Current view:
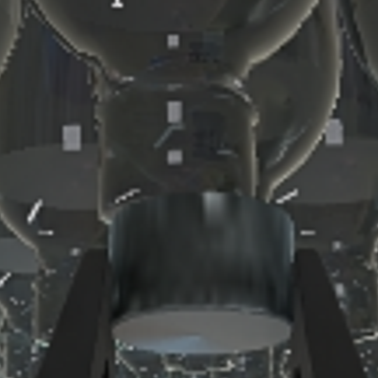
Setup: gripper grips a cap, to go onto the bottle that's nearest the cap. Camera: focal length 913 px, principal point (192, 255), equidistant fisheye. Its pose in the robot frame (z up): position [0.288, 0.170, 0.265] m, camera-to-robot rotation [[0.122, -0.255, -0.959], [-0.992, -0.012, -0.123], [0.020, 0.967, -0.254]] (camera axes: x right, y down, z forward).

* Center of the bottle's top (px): (177, 216)
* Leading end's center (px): (201, 227)
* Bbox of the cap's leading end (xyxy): [111, 191, 291, 256]
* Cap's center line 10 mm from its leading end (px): (201, 289)
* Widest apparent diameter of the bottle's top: 156 px
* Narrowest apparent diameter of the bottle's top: 46 px
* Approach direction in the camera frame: [-0.02, -0.97, 0.25]
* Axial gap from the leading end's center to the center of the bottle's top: 2.4 mm
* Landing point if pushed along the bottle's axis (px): (201, 212)

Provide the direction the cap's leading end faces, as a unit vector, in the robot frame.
[-0.07, -0.03, -1.00]

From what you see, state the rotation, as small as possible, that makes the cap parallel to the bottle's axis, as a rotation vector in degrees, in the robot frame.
[2, -4, 0]

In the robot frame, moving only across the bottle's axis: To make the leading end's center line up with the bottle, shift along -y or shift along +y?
+y

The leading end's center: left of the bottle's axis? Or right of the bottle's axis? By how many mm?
3.7 mm right

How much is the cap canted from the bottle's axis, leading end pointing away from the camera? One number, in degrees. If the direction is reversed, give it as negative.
4

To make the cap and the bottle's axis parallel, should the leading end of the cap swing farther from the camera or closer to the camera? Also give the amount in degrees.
4° closer
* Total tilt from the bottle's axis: 5°
